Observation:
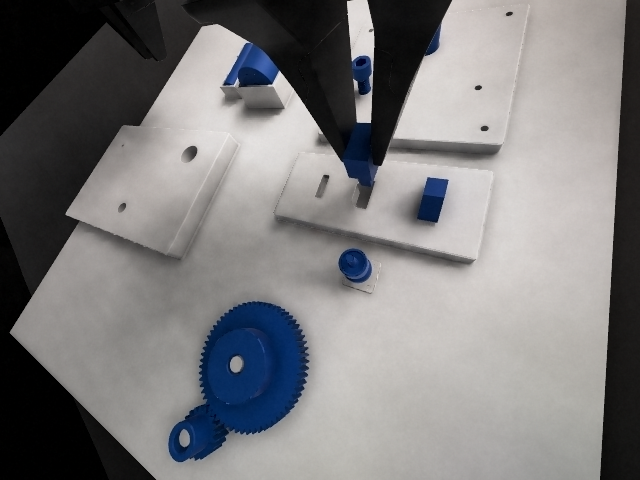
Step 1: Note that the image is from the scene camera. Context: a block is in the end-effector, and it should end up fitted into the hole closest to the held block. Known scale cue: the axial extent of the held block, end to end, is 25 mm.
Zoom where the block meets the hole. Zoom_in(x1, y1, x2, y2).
zoom_in(310, 120, 420, 230)
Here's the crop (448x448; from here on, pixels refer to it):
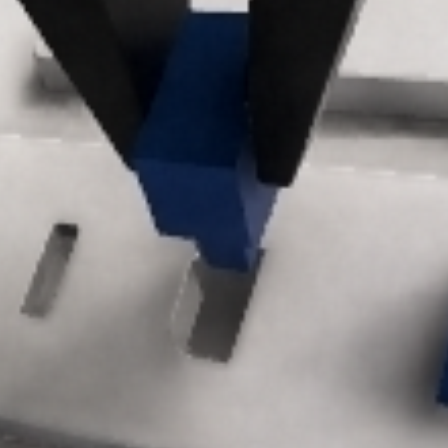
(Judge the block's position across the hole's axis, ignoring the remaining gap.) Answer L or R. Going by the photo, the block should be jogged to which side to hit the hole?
L
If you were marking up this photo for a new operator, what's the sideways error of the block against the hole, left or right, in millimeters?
Right, 6 mm
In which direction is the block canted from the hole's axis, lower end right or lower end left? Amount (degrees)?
0.8° right
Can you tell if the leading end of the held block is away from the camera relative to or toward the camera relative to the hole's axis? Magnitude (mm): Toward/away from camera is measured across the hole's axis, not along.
6 mm away
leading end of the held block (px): [239, 216]
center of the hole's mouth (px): [213, 299]
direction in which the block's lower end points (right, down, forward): [0.32, 0.33, 0.89]
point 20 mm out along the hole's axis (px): [191, 219]
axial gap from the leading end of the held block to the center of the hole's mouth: 9 mm
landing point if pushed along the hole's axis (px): [247, 254]
